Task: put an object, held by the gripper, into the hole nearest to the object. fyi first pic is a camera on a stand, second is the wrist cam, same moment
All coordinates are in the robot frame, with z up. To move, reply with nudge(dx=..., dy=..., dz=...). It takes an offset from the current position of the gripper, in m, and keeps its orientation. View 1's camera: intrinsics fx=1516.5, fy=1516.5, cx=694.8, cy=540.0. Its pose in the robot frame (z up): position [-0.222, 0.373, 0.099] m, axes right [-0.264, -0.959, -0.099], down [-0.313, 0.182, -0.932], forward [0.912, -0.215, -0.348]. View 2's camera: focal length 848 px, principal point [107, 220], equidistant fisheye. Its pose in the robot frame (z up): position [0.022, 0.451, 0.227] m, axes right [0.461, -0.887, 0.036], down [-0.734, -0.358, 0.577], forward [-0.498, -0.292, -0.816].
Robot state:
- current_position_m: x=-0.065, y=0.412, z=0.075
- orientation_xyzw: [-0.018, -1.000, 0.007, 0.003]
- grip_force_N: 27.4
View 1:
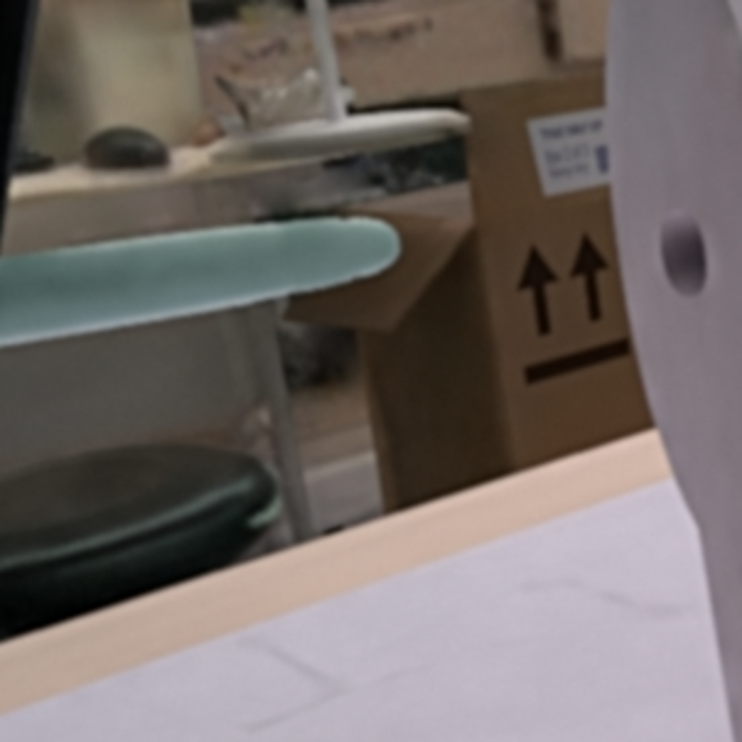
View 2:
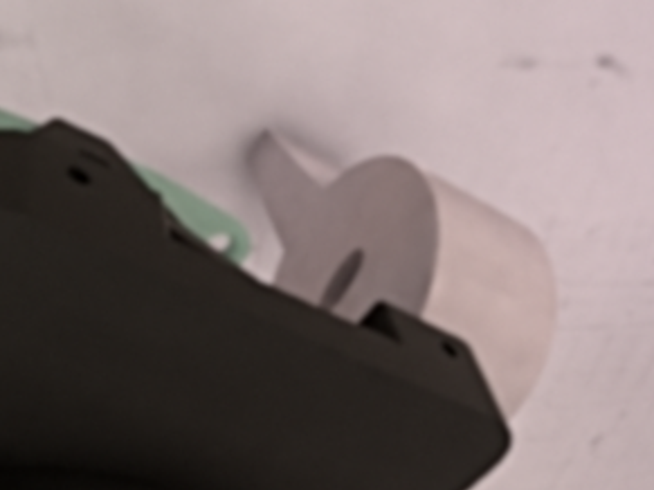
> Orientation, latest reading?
[-0.018, -1.000, 0.007, 0.003]

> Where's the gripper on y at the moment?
0.412 m

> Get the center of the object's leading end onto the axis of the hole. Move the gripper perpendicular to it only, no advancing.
nudge(dx=0.000, dy=0.000, dz=-0.005)

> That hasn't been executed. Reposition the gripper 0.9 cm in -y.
nudge(dx=0.000, dy=-0.009, dz=0.000)
